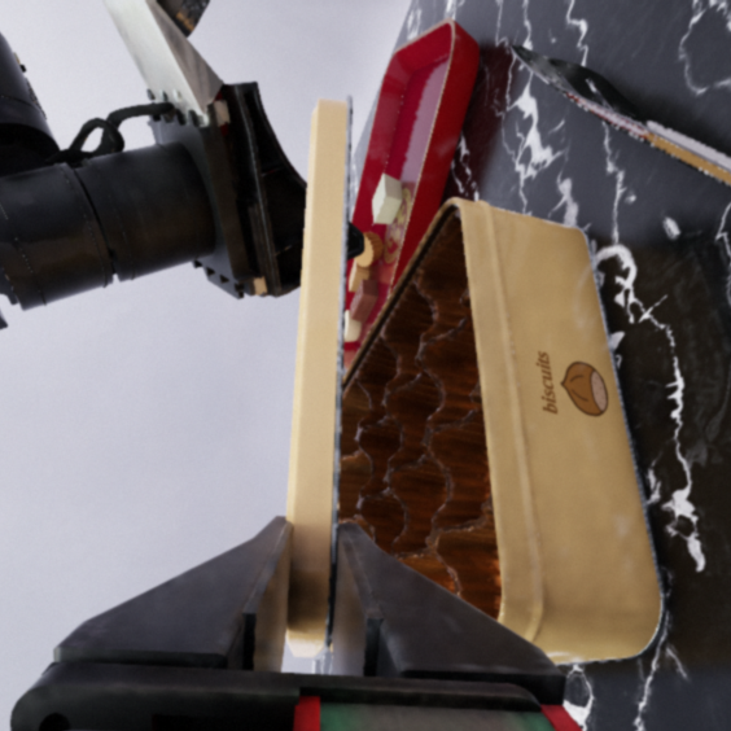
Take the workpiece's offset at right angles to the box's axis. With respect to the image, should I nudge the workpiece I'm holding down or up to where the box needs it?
down
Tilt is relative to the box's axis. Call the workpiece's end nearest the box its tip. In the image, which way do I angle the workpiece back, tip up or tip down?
Tip down
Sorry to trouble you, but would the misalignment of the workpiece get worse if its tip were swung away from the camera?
No
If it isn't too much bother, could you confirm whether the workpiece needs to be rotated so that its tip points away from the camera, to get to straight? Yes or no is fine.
Yes
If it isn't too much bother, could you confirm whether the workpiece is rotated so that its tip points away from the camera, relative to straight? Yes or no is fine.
No
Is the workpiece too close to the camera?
Yes.
